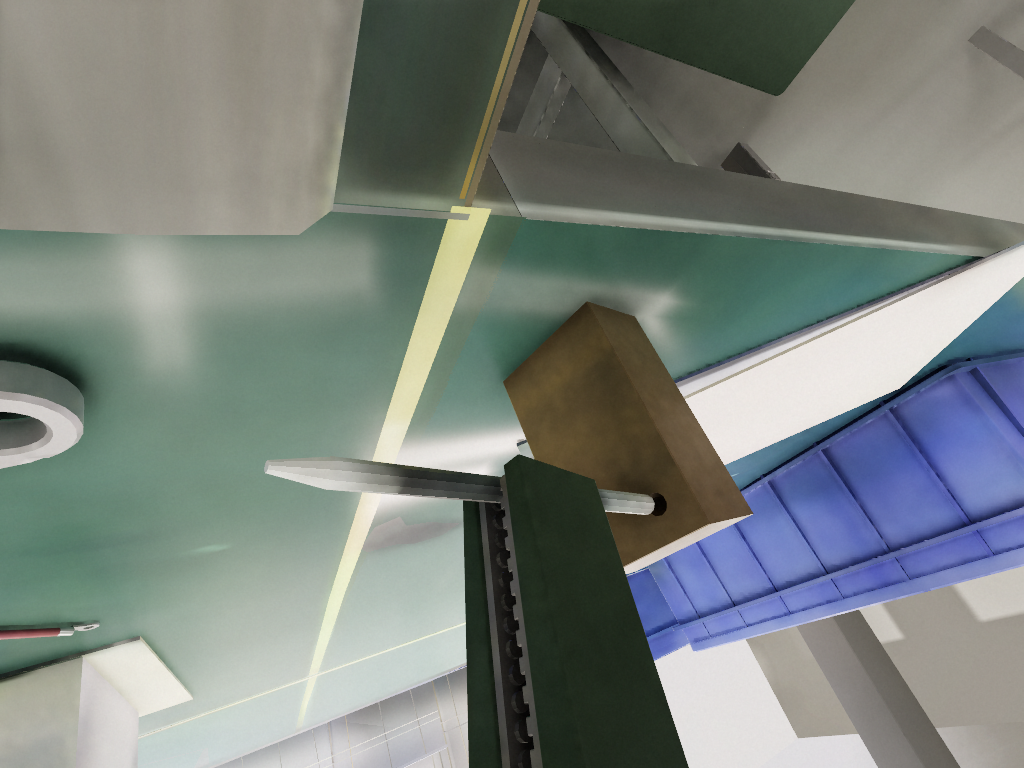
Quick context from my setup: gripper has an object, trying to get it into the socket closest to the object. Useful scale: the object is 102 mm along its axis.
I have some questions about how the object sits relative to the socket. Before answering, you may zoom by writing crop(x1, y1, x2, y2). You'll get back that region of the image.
crop(580, 450, 680, 550)
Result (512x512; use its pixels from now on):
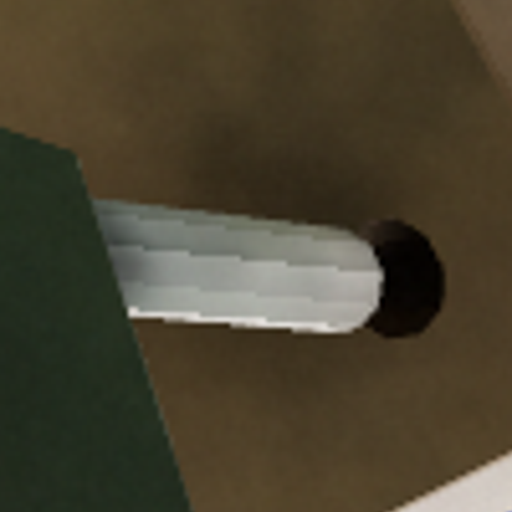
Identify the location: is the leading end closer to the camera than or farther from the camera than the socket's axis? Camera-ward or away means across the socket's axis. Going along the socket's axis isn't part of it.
Farther
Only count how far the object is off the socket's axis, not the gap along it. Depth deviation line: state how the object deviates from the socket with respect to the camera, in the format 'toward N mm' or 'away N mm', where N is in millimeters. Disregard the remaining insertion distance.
away 2 mm
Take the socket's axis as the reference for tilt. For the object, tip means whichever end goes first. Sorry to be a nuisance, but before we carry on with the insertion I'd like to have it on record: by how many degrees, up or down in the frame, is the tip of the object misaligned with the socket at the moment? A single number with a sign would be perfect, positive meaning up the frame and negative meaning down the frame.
-8°
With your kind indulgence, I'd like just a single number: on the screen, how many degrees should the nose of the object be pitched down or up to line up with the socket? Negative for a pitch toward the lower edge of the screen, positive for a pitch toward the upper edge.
+8°
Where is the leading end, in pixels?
[349, 281]
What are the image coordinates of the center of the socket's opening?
[391, 278]
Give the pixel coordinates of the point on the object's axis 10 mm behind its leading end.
[240, 270]
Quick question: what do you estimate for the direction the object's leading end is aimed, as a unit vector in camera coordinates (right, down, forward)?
[0.74, 0.21, 0.64]
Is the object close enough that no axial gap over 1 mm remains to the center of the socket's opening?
Yes
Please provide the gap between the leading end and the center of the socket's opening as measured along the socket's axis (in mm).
1
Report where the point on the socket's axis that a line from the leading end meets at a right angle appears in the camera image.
[384, 279]
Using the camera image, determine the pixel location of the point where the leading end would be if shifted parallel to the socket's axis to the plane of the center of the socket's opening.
[356, 280]
